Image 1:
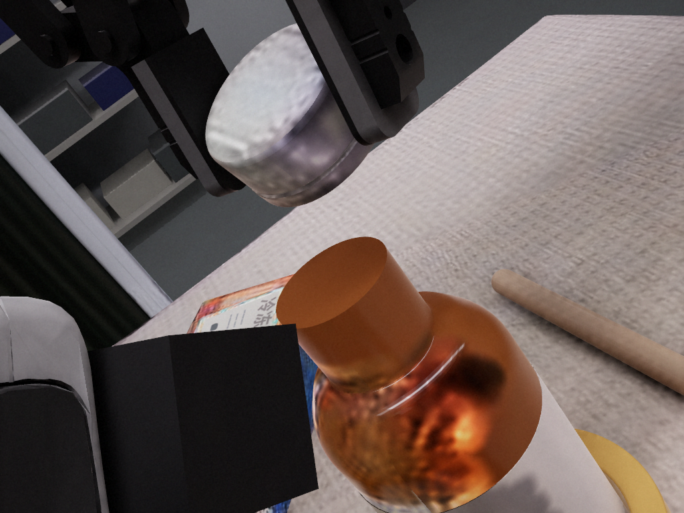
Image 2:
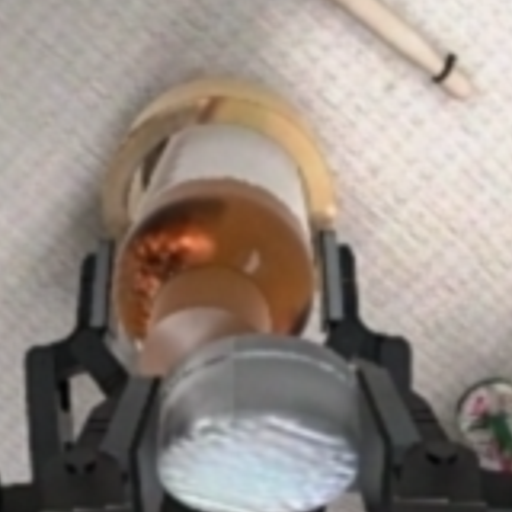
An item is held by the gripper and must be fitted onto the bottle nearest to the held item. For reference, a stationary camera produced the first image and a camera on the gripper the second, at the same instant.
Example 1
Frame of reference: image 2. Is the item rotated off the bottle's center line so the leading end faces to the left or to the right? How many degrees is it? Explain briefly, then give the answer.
Leading end at [259, 396]
10 mm back along its center line: [260, 436]
If it were straight, that would be at [260, 424]
The difference has a component of 0.3 px to the right
At about 5.06 px/mm, that's 0.3 / 5.06 = 0.1 mm
Its back end leans asin(0.1 / 10) = 1° that way, so its leading end points to the left
Final answer: Left, 1°
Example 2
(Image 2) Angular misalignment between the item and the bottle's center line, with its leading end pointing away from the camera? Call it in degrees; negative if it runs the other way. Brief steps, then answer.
If it were straight, the item would be seen about 34° from end-on
It's seen about 53° from end-on
Its back end leans 53 - 34 = 19° further from the camera, so its leading end points nearer to the camera
Final answer: -19
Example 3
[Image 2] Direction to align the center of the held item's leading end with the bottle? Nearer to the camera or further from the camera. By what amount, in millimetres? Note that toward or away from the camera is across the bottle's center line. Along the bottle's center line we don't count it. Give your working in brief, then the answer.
Image 2: leading end at [259, 396], bottle at [204, 366]
Image 1: leading end at [318, 135], bottle at [330, 280]
Let g be the gap along the axis, d the offset away from image 2's camera, and s the offset to the right in image 2
s ≈ 12.6 mm
In image 2 it looks 5.6 mm out along the axis: 0.52 g + 0.85 d - 0.05 s = 5.6
In image 1 it looks 30.1 mm out along the axis: 0.88 g - 0.33 d - 0.34 s = 30.1
Solving: g = 34.0 mm, d = -13.5 mm
Final answer: Further, 13.5 mm
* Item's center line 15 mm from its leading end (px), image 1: [278, 98]
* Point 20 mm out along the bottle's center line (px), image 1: [288, 223]
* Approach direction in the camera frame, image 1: [0.51, 0.72, 0.46]
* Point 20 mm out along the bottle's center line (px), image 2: [201, 410]
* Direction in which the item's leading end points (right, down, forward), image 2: [0.01, -0.64, 0.77]
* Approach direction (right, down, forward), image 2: [0.01, -0.35, 0.94]
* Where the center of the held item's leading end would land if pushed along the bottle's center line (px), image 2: [255, 320]
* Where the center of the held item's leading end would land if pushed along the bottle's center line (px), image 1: [386, 238]
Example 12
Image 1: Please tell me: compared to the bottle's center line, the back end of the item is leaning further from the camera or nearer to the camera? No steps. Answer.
Nearer
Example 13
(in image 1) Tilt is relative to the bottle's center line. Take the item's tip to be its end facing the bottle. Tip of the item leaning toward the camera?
No
